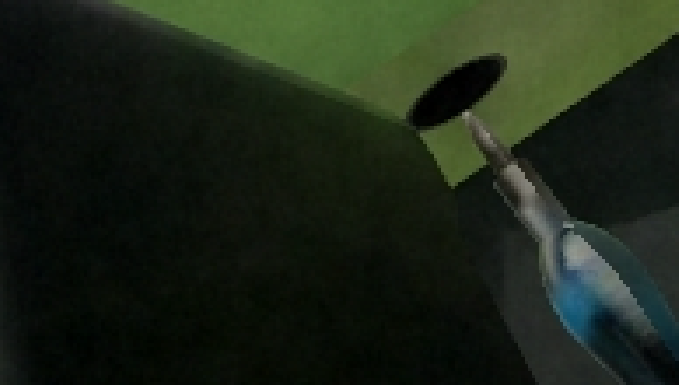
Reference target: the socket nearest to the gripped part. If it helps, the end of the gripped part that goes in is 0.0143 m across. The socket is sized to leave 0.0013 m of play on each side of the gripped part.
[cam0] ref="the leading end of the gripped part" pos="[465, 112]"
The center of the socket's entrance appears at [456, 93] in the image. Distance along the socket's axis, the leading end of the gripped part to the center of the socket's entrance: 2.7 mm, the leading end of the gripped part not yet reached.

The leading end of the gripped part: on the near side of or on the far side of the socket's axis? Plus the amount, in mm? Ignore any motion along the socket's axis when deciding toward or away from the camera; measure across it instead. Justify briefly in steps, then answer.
Leading end at [465, 112], socket at [456, 93]
Gap along the axis ≈ 2.7 mm
Pushed straight in, it lands at [456, 99]
Its miss has a component of 4.4 px to the far side
Scale that way ≈ 2.19 px/mm
Offset = 4.4 / 2.19 = 2.0 mm
Final answer: 2.0 mm to the far side
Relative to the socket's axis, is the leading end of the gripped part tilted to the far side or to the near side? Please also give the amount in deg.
5° to the near side
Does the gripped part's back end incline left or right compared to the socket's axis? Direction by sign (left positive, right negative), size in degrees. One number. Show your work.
Leading end at [465, 112]
30 mm back along its center line: [584, 270]
If it were straight, that would be at [577, 273]
The difference has a component of 7.6 px right
At about 6.87 px/mm, that's 7.6 / 6.87 = 1.1 mm
Its back end leans asin(1.1 / 30) = 2° that way, so its leading end points left
Final answer: -2
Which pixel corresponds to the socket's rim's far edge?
[467, 108]
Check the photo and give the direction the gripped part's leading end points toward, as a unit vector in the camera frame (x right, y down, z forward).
[-0.59, -0.74, 0.31]
